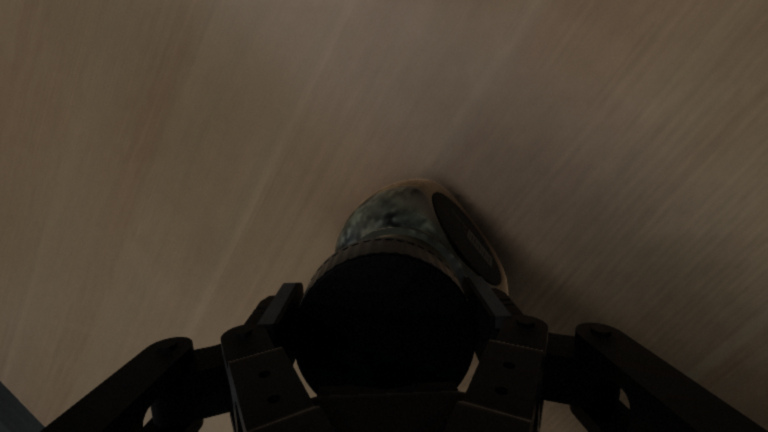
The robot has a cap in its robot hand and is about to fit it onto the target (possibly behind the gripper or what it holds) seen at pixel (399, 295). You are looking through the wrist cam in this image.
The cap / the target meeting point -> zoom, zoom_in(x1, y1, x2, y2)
zoom_in(230, 142, 520, 432)
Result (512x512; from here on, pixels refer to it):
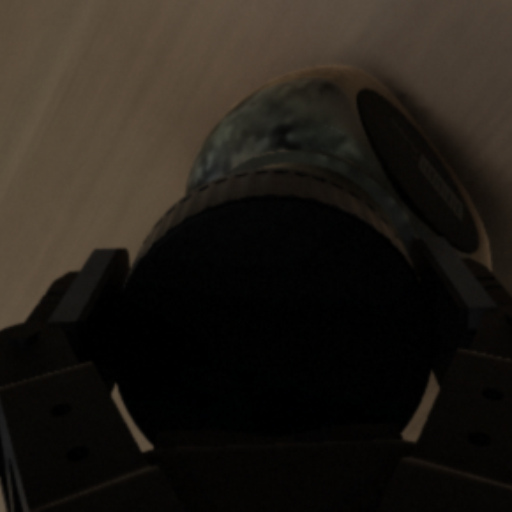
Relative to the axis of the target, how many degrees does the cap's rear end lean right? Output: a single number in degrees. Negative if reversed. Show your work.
Leading end at (271, 306)
10 mm back along its center line: (272, 328)
If it were straight, that would be at (256, 327)
The difference has a component of 15.5 px right
At about 4.58 px/mm, that's 15.5 / 4.58 = 3.4 mm
Its rear end leans asin(3.4 / 10) = 20° that way, so its leading end points left
Final answer: +20
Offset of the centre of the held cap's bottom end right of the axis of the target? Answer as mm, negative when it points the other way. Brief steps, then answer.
Leading end at (271, 306), target at (299, 271)
Gap along the axis ≈ 21.7 mm
Pushed straight on, it lands at (299, 270)
Its miss has a component of 0.6 px left
Scale that way ≈ 3.83 px/mm
Offset = 0.6 / 3.83 = 0.2 mm
Final answer: -0.2
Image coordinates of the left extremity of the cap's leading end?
(128, 307)
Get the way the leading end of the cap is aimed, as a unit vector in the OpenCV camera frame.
[-0.02, -0.18, 0.98]
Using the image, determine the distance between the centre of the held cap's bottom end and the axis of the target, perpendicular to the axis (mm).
0.2
